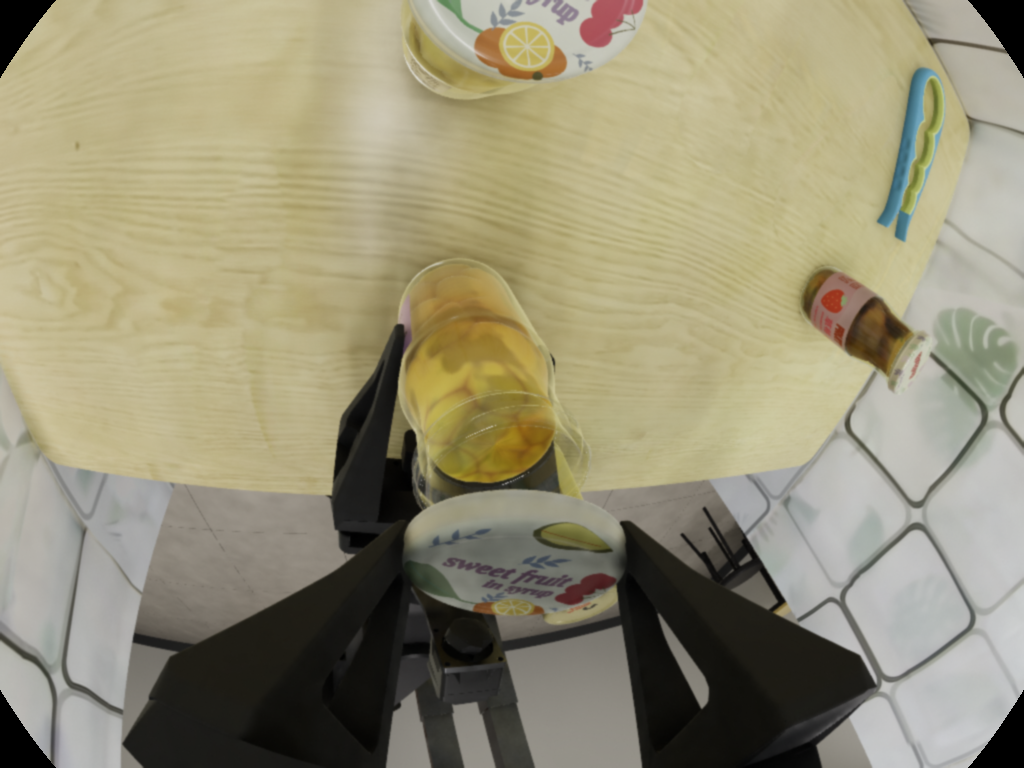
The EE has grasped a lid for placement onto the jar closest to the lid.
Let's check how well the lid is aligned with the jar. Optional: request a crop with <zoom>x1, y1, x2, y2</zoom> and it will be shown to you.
<zoom>290, 270, 720, 700</zoom>
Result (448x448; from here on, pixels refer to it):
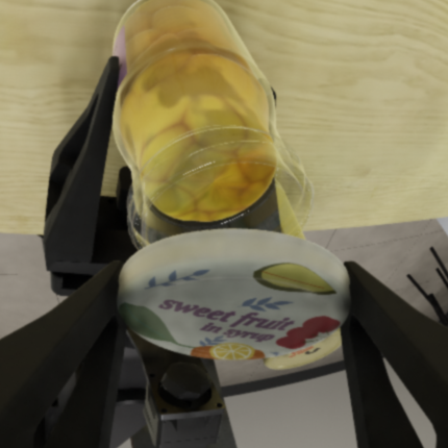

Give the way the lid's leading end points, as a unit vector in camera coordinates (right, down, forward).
[0.01, -0.62, 0.78]

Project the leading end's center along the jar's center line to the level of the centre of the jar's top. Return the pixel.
(216, 233)

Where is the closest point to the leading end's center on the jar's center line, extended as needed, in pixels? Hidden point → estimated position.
(245, 289)

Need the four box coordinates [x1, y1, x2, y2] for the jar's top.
[132, 160, 315, 278]

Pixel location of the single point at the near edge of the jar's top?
(209, 164)

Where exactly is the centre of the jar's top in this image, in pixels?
(227, 228)

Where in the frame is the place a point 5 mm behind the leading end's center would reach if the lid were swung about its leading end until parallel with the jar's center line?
(238, 310)

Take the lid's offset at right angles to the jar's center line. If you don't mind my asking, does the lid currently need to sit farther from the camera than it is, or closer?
closer

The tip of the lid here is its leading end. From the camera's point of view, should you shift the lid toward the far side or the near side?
The near side

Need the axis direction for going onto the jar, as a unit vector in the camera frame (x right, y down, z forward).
[-0.24, -0.60, 0.77]

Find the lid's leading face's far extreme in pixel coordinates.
(247, 336)

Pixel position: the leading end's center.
(234, 294)

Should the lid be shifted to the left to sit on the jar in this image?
No

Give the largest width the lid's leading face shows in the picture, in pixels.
230 px

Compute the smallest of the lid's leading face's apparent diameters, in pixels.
110 px
